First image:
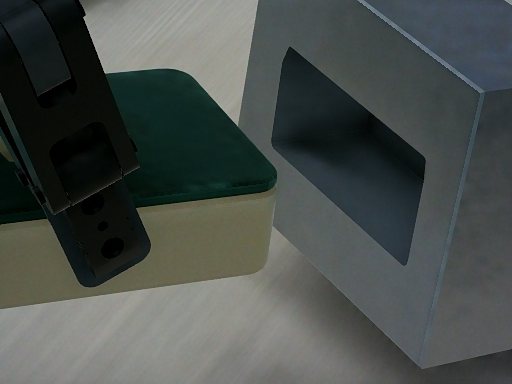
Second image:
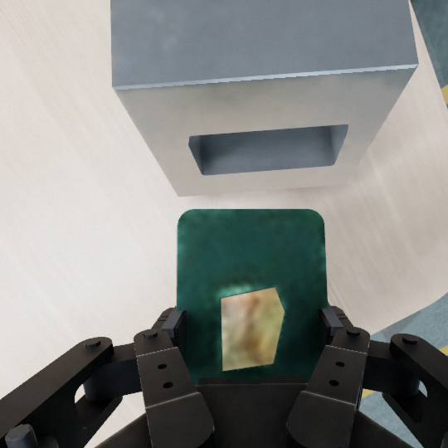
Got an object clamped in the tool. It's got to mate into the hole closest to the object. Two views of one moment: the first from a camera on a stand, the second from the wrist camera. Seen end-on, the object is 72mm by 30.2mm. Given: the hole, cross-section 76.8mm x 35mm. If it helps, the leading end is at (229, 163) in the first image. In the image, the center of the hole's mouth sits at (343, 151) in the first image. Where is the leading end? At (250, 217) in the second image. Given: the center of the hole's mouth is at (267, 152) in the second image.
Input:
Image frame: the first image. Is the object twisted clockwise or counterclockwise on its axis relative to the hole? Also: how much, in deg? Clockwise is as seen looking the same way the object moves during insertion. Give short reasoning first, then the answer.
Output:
Across its leading end, its midline runs from (222, 207) to (237, 119)
Matched to the hole, that would run from (222, 207) to (236, 118)
So it's rolled about 1° clockwise
Answer: 1° clockwise
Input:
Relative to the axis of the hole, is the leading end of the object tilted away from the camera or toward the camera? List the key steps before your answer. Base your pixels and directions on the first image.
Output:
If it were straight, the object would be seen about 60° from end-on
It's seen about 63° from end-on
Its tail end leans 63 - 60 = 3° away from the camera, so its leading end points toward the camera
Answer: Toward
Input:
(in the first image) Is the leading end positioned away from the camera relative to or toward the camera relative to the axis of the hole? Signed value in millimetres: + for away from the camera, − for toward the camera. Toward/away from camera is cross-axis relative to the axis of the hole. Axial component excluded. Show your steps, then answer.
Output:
The first image: leading end at (229, 163), hole at (343, 151)
The second image: leading end at (250, 217), hole at (267, 152)
Let g be the gap along the axis, d the offset away from the first image's camera, and s the offset downward in the first image
s ≈ -1.5 mm
In the first image it looks 33.4 mm out along the axis: 0.83 g + 0.55 d = 33.4
In the second image it looks -12.0 mm across the axis (right is positive): -0.88 d + 0.47 s = -12.0
Solving: g = 31.7 mm, d = 12.8 mm
Answer: 12.8
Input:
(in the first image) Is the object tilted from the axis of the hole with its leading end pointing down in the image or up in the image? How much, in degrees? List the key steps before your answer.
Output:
Leading end at (229, 163)
50 mm back along its center line: (71, 181)
If it were straight, that would be at (75, 186)
The difference has a component of 5.3 px up in the image
At about 3.58 px/mm, that's 5.3 / 3.58 = 1.5 mm
Its tail end leans asin(1.5 / 50) = 2° that way, so its leading end points down in the image
Answer: 2° down
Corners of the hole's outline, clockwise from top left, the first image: (285, 42), (429, 160), (405, 268), (268, 144)
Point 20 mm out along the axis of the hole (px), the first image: (286, 160)
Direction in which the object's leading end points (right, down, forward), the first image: [0.88, -0.11, 0.46]
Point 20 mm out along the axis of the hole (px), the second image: (271, 189)
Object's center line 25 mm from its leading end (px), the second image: (251, 264)
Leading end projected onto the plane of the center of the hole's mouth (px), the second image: (245, 160)
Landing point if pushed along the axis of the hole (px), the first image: (319, 150)
